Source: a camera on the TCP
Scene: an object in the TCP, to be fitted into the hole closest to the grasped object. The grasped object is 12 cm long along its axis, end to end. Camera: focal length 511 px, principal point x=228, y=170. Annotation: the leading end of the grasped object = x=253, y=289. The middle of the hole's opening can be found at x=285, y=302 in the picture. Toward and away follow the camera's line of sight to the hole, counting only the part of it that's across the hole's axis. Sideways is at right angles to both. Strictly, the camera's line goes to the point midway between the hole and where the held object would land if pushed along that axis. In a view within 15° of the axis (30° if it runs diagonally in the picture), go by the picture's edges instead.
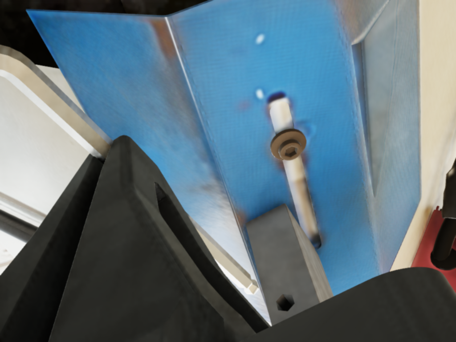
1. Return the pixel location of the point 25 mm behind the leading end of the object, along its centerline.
x=221, y=259
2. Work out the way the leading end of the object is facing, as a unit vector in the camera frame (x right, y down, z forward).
[0.44, 0.54, 0.72]
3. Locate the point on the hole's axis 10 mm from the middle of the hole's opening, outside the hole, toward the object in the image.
x=274, y=290
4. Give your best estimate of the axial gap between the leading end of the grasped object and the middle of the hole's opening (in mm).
14.4
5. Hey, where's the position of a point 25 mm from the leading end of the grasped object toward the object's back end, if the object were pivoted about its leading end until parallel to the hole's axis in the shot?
x=221, y=254
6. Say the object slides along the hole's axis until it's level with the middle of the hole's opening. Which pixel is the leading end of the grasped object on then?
x=269, y=307
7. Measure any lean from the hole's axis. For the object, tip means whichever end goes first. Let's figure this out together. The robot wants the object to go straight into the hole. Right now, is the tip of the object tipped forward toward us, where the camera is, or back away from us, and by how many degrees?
Back away from us, 4 degrees.
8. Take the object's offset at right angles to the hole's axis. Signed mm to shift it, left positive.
-5.3 mm
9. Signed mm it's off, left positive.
5.3 mm
